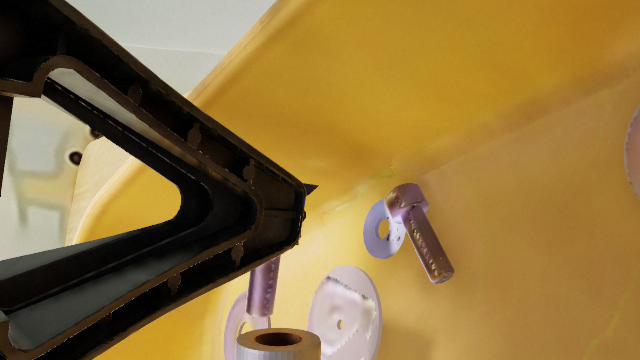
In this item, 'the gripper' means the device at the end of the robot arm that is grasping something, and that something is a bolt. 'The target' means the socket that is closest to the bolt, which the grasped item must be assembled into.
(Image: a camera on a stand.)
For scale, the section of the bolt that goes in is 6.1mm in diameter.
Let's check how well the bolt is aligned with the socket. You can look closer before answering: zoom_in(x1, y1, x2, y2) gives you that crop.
zoom_in(170, 200, 330, 360)
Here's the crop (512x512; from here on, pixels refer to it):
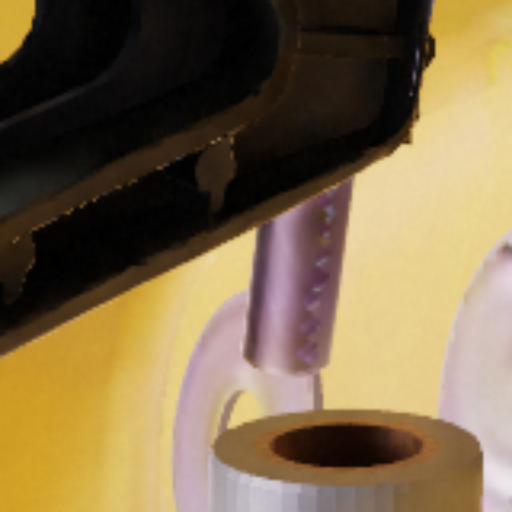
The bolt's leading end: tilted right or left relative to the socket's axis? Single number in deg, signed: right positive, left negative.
-7
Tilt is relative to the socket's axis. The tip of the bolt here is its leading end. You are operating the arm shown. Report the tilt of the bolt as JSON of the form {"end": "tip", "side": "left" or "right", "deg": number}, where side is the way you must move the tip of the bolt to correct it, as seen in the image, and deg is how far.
{"end": "tip", "side": "right", "deg": 7}
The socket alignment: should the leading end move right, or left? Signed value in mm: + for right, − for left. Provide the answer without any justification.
4.4
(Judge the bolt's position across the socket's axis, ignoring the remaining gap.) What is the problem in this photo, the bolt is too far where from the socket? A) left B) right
A
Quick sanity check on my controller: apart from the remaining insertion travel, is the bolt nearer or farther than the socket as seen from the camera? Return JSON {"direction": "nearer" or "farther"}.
{"direction": "nearer"}
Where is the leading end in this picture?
(284, 365)
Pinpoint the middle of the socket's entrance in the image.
(346, 444)
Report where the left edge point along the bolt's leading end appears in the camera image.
(239, 360)
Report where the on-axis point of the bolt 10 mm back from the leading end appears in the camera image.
(303, 221)
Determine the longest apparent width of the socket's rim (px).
155 px
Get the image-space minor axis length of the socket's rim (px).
45 px
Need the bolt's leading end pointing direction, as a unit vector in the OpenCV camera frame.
[-0.13, 0.99, 0.06]
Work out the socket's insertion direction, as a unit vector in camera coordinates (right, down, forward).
[-0.01, 1.00, 0.03]
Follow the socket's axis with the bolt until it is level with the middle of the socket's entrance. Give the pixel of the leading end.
(283, 469)
